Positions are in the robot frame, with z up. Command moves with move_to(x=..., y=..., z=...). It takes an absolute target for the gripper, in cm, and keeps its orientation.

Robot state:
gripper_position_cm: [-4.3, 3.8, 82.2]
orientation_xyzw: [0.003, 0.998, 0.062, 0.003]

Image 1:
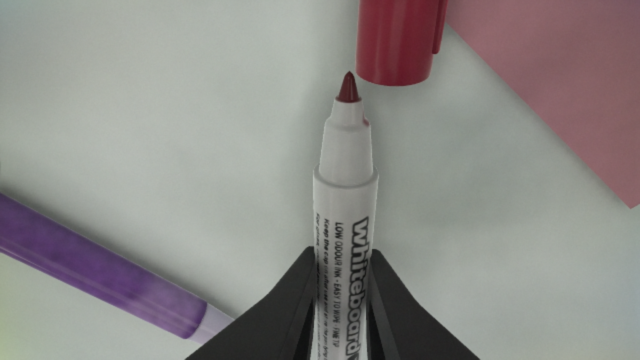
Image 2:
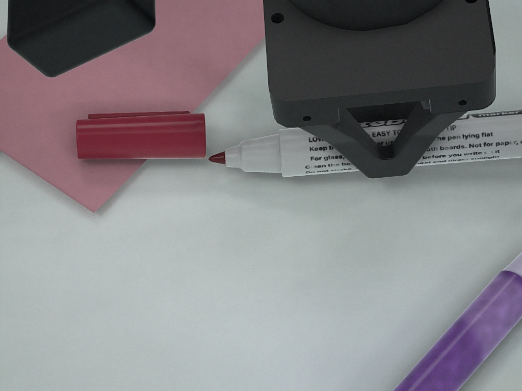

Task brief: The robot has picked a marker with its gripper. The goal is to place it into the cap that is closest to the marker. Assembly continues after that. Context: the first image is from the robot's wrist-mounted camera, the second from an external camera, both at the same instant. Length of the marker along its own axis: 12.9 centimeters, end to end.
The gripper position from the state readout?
[-4.3, 3.8, 82.2]

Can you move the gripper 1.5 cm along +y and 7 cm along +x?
move_to(x=2.7, y=5.3, z=82.2)
